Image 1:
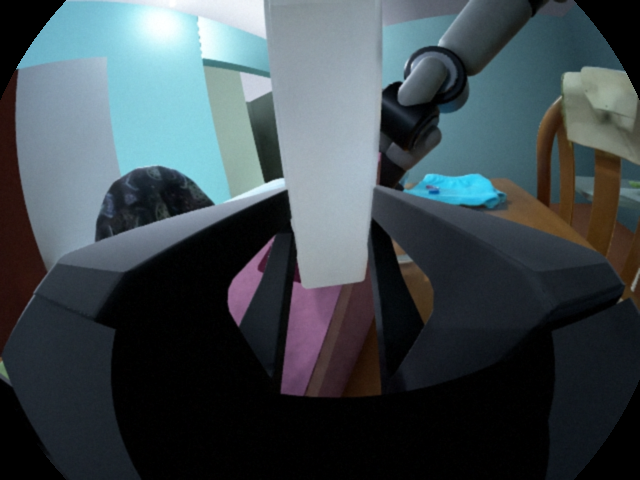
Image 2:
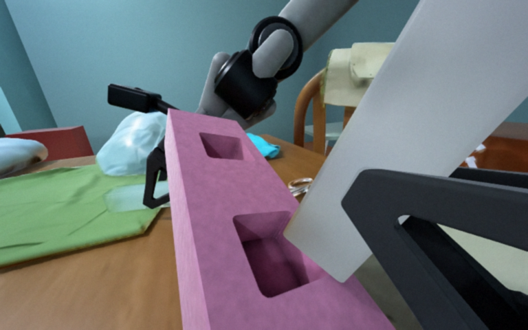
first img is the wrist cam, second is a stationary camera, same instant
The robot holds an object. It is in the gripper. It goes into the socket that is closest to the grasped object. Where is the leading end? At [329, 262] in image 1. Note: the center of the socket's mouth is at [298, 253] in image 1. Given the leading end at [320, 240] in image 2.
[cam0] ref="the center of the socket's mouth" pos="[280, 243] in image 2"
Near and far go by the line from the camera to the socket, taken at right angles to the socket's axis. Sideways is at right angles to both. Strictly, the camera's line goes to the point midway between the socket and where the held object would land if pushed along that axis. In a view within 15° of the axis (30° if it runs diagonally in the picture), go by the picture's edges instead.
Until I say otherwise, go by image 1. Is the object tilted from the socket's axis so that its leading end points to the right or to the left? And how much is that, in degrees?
Left, 1.3°
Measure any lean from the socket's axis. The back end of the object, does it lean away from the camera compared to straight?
Yes
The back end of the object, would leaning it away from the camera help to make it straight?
No
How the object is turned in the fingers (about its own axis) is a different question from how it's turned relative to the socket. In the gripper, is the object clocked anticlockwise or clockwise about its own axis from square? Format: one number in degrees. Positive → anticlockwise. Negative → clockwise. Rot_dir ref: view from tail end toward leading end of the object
10.8
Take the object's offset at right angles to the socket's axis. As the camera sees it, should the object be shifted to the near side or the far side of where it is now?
the far side
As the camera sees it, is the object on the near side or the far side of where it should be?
the near side
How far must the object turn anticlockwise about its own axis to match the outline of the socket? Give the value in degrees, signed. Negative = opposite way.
-26.7
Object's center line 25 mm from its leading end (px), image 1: [327, 219]
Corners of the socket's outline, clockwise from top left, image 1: [282, 226], [338, 236], [318, 287], [254, 271]
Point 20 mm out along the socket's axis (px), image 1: [292, 222]
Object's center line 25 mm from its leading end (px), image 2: [351, 197]
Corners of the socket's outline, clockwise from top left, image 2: [230, 216], [289, 209], [333, 272], [264, 303]
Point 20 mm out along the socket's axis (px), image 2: [301, 209]
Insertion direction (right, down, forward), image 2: [-0.35, 0.81, 0.47]
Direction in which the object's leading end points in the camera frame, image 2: [-0.34, 0.83, 0.44]
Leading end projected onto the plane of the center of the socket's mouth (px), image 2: [316, 245]
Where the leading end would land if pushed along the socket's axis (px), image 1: [329, 267]
